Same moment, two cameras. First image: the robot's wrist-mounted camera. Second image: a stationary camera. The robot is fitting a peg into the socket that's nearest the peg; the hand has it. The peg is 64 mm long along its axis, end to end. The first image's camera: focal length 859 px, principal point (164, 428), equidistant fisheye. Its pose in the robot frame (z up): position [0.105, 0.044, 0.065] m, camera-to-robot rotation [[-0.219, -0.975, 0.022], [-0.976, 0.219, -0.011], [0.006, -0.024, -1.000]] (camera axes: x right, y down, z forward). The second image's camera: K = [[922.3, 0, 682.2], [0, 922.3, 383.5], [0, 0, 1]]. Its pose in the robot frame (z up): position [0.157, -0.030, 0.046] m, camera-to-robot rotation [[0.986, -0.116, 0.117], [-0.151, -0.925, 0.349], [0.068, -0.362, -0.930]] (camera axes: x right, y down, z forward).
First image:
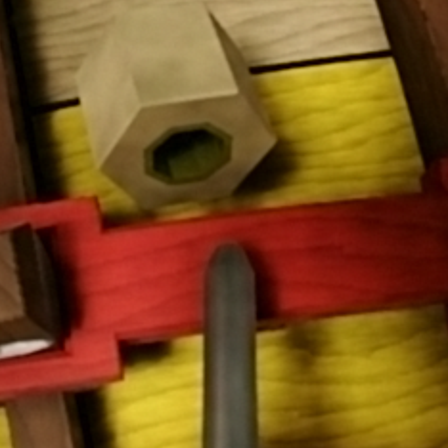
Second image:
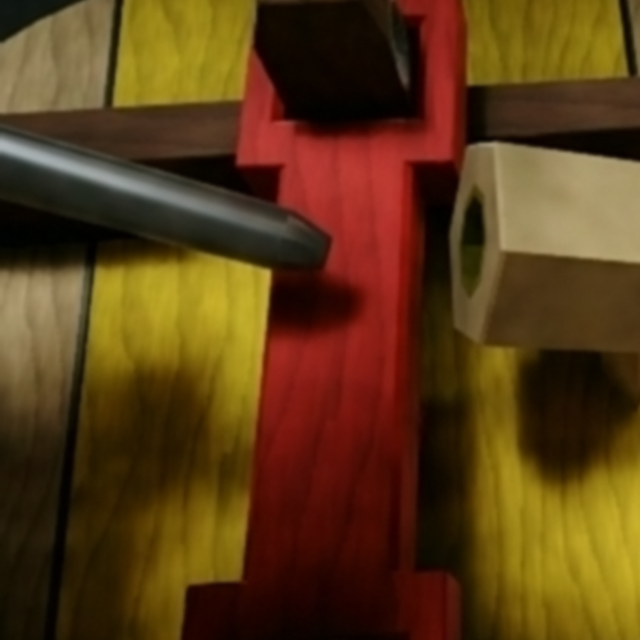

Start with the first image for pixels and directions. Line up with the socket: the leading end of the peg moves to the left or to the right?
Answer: left
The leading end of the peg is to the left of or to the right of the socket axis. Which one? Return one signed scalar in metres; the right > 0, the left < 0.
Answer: 0.002
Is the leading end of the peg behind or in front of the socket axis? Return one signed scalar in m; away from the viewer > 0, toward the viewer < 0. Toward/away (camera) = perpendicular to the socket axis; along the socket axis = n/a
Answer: 0.003
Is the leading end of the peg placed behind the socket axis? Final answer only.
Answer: yes
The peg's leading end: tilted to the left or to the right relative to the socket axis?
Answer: right
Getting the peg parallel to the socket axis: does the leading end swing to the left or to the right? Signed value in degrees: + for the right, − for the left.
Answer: -13
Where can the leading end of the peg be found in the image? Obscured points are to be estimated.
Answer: (228, 249)
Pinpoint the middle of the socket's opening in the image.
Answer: (188, 155)
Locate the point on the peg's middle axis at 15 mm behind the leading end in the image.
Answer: (229, 342)
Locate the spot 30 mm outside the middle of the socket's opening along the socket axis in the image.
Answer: (238, 324)
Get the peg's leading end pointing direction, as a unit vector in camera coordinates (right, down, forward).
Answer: [0.03, -0.92, 0.38]
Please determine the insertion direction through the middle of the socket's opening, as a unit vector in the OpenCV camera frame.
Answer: [-0.21, -0.90, 0.38]
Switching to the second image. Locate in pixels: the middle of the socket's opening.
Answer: (472, 241)
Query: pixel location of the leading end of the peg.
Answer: (329, 252)
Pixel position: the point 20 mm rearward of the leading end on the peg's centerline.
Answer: (140, 200)
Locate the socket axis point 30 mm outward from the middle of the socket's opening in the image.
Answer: (200, 216)
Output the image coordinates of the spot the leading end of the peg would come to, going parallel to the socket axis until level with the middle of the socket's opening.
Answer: (468, 264)
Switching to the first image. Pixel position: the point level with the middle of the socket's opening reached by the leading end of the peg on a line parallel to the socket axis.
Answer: (201, 162)
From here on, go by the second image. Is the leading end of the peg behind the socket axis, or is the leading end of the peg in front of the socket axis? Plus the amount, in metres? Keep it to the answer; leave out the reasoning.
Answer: behind, 0.001 m
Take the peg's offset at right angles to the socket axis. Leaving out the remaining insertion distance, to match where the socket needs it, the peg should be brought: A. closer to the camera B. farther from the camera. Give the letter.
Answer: A
